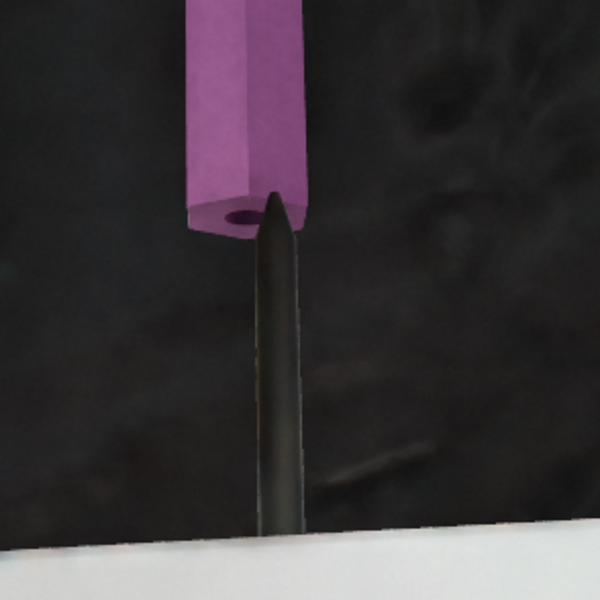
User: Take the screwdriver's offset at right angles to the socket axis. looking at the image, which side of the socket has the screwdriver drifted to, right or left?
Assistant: right
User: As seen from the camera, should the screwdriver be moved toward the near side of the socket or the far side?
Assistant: far
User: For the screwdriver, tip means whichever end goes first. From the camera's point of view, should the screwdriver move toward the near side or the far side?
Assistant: Toward the far side.
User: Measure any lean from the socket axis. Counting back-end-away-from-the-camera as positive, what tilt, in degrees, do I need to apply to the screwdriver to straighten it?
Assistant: 11 degrees
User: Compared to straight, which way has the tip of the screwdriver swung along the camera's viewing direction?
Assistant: Away from the camera
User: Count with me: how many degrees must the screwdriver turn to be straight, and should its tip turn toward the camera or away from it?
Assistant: 11 degrees, toward the camera.
